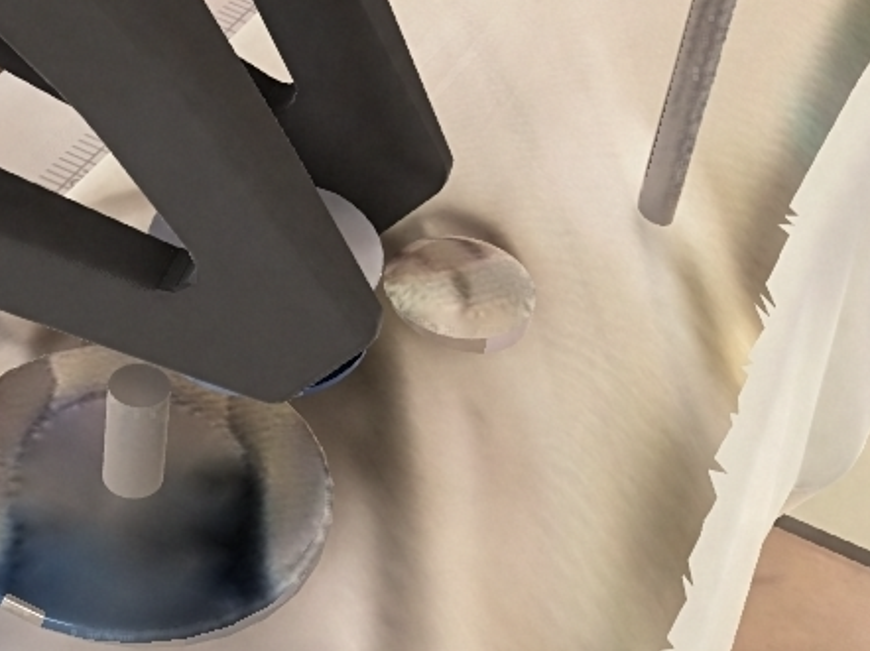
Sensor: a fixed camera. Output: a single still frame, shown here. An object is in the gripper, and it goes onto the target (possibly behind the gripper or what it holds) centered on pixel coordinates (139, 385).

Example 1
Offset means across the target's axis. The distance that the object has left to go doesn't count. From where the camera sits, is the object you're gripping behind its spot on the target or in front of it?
Behind
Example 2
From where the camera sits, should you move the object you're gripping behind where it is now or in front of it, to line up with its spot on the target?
In front
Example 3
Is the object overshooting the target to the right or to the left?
right
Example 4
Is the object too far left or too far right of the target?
right
